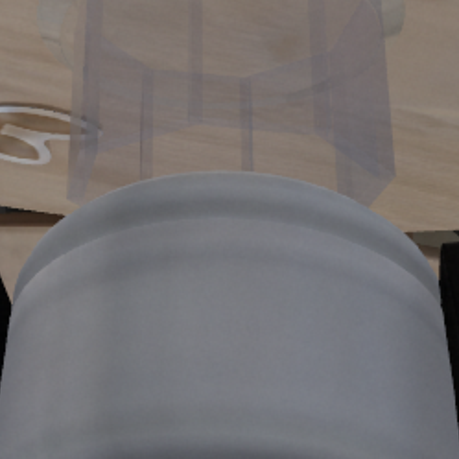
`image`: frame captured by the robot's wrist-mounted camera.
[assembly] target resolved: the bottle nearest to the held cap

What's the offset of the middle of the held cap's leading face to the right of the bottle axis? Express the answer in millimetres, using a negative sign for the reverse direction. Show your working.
Leading end at [224, 287], bottle at [224, 188]
Gap along the axis ≈ 9.1 mm
Pushed straight on, it lands at [223, 179]
Its miss has a component of 1.3 px left
Scale that way ≈ 12.3 px/mm
Offset = 1.3 / 12.3 = 0.1 mm
So: -0.1
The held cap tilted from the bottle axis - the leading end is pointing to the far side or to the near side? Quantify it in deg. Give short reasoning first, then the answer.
If it were straight, the held cap would be seen about 71° from end-on
It's seen about 56° from end-on
Its tail end leans 71 - 56 = 15° to the near side, so its leading end points to the far side
So: 15° to the far side
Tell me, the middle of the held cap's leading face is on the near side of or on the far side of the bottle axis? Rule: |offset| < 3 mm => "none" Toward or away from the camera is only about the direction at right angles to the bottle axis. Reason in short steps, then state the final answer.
Leading end at [224, 287], bottle at [224, 188]
Gap along the axis ≈ 9.1 mm
Pushed straight on, it lands at [223, 179]
Its miss has a component of 8.8 px to the near side
Scale that way ≈ 4.82 px/mm
Offset = 8.8 / 4.82 = 1.8 mm
So: none
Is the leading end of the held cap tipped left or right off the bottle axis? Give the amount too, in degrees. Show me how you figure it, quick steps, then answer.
Leading end at [224, 287]
10 mm back along its center line: [224, 403]
If it were straight, that would be at [226, 416]
The difference has a component of 1.8 px left
At about 13.77 px/mm, that's 1.8 / 13.77 = 0.1 mm
Its tail end leans asin(0.1 / 10) = 1° that way, so its leading end points right
So: 1° right
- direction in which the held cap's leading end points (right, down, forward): [0.09, -0.73, 0.68]
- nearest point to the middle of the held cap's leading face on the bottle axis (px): [226, 294]
